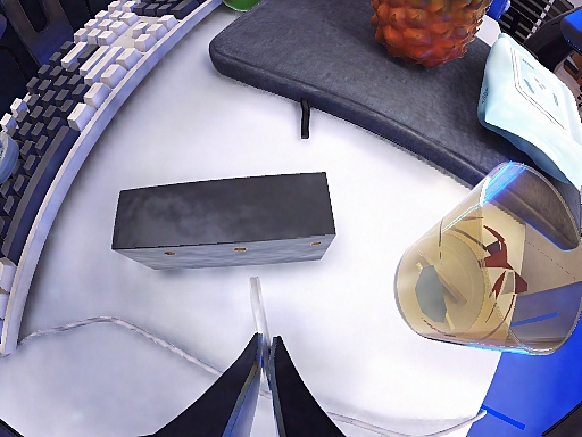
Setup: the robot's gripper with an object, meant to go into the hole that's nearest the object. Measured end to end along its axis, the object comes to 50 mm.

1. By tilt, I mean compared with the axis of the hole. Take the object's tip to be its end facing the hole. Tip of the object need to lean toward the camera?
Yes
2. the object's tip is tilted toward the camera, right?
no
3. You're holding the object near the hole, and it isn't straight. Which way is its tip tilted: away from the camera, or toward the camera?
away
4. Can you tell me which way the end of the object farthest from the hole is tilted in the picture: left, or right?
Right
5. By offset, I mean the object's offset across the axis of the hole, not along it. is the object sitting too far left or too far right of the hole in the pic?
too far right
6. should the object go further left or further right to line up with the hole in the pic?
further left
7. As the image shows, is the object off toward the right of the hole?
Yes
